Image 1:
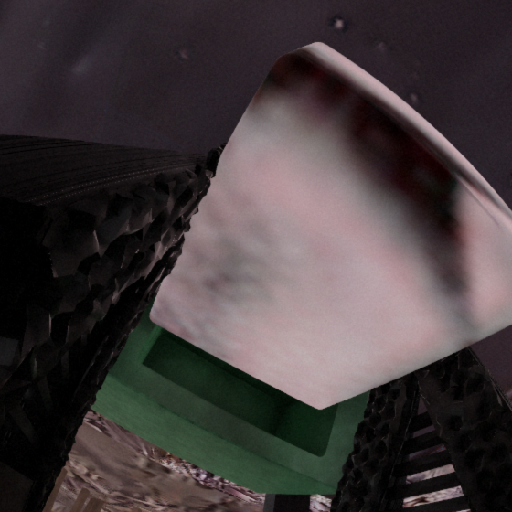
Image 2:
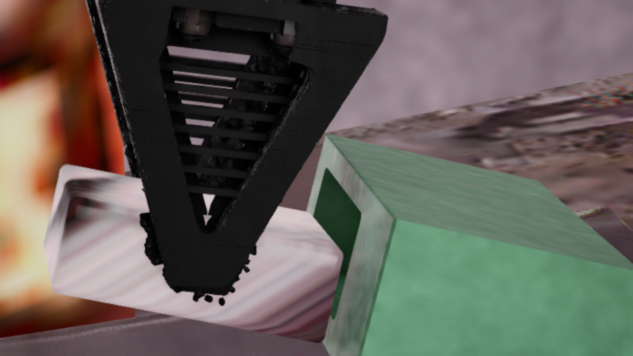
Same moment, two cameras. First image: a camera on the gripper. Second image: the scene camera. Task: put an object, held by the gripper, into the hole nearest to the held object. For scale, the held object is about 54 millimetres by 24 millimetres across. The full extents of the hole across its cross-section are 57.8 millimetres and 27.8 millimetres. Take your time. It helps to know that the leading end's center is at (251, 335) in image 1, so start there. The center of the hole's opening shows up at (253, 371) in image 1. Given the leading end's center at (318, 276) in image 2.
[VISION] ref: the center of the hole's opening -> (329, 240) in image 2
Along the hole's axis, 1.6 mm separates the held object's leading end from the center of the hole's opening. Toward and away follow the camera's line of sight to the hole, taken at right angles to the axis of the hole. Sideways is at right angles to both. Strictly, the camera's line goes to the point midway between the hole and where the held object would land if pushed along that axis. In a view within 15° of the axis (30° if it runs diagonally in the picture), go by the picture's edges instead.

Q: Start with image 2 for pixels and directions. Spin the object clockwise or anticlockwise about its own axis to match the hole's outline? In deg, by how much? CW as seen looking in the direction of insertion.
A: 3 degrees clockwise
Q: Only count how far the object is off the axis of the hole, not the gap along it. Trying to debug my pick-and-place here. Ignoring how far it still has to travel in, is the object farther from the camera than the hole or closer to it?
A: Closer
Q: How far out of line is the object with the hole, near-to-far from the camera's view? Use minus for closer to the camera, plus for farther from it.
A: -3 mm
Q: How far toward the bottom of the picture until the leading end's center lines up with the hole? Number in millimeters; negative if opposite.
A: -10
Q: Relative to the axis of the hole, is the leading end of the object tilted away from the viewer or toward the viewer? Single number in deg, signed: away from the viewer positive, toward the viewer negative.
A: -1
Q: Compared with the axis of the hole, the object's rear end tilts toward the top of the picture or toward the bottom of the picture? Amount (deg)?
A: 1 degree down
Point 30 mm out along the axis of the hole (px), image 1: (315, 326)
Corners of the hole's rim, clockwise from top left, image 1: (185, 280), (344, 378), (323, 459), (134, 359)
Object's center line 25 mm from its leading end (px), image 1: (299, 290)
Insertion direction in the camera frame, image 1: [-0.47, 0.40, 0.79]
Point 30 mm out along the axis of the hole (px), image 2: (216, 216)
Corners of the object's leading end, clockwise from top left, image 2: (313, 212), (346, 251), (324, 345), (293, 298)
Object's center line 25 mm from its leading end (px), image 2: (223, 257)
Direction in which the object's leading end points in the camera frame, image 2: [0.96, 0.20, 0.18]
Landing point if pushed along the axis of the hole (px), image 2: (324, 277)
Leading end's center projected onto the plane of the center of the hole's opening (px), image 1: (249, 337)
